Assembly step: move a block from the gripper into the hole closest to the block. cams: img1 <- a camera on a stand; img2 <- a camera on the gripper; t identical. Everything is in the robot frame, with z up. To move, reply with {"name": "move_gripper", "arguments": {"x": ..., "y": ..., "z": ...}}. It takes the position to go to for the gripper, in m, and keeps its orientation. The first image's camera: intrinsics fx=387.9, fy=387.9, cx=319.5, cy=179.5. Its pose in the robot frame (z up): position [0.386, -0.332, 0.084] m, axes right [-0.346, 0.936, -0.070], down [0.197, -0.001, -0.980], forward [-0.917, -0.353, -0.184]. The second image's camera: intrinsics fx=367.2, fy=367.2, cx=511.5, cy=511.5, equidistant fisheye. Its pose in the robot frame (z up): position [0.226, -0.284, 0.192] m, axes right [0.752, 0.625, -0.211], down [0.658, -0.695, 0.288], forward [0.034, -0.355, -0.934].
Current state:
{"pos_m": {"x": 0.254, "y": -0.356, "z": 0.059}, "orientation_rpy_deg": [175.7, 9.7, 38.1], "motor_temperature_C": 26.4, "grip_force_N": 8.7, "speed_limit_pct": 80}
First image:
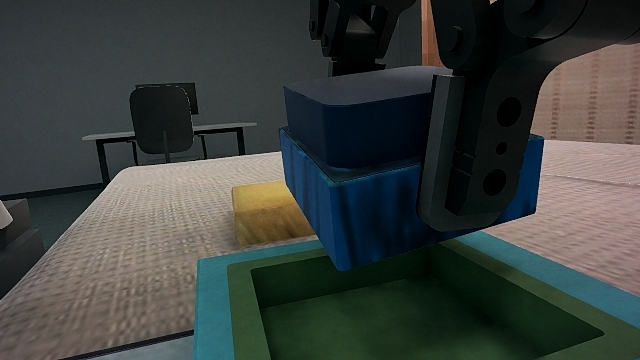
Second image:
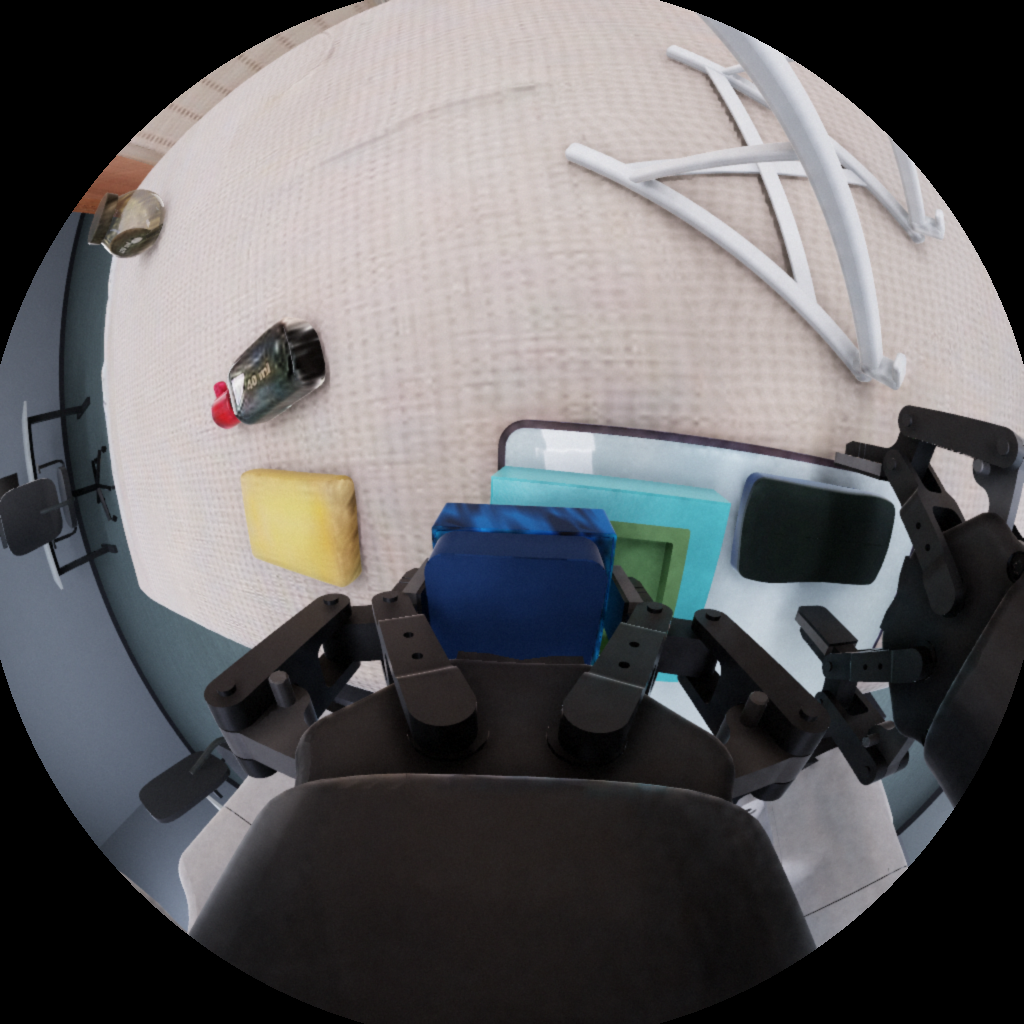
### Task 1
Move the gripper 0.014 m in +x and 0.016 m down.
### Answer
{"name": "move_gripper", "arguments": {"x": 0.268, "y": -0.356, "z": 0.043}}
